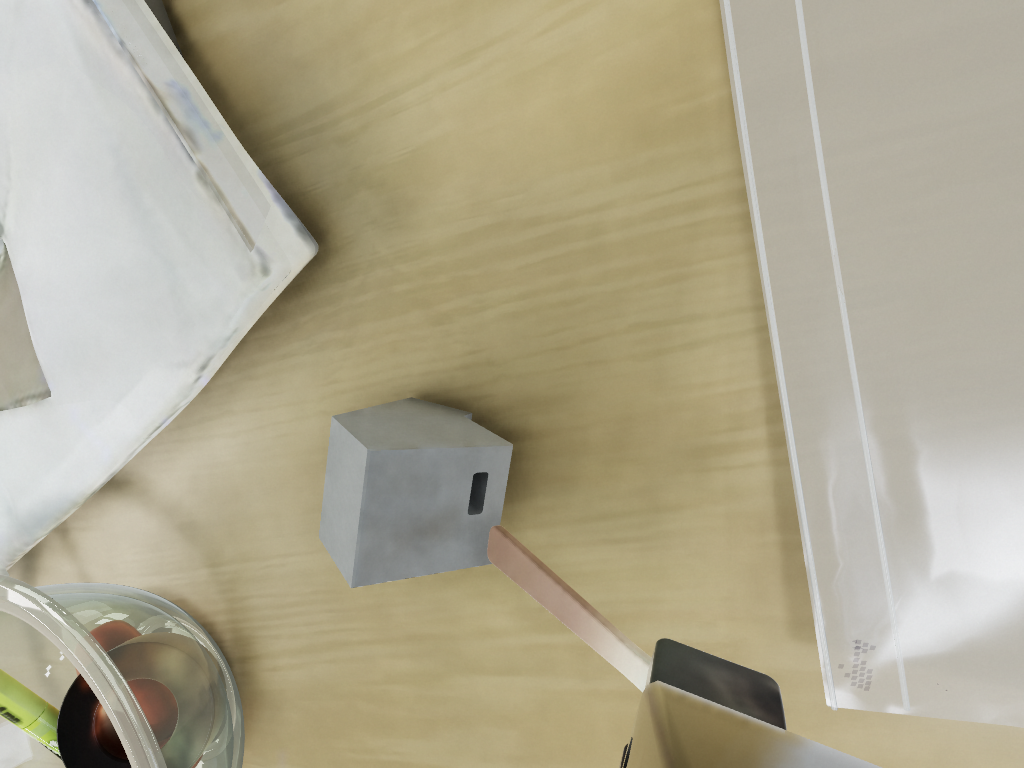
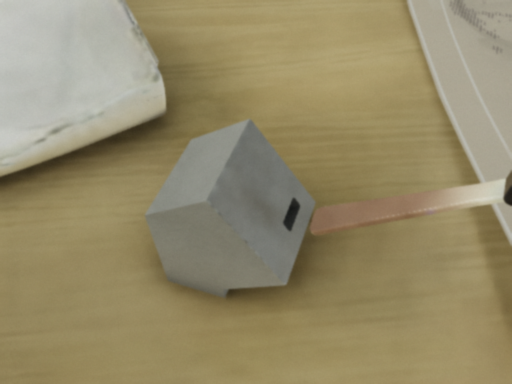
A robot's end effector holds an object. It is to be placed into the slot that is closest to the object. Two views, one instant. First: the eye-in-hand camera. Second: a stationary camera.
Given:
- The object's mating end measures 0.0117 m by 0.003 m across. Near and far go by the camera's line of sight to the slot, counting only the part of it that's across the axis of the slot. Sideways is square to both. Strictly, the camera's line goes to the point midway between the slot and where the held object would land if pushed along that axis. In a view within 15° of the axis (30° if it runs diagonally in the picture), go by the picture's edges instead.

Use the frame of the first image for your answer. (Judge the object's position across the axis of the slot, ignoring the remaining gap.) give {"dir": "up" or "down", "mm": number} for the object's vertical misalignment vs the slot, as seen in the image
{"dir": "down", "mm": 8.3}
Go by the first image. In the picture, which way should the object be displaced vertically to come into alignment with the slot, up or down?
Up
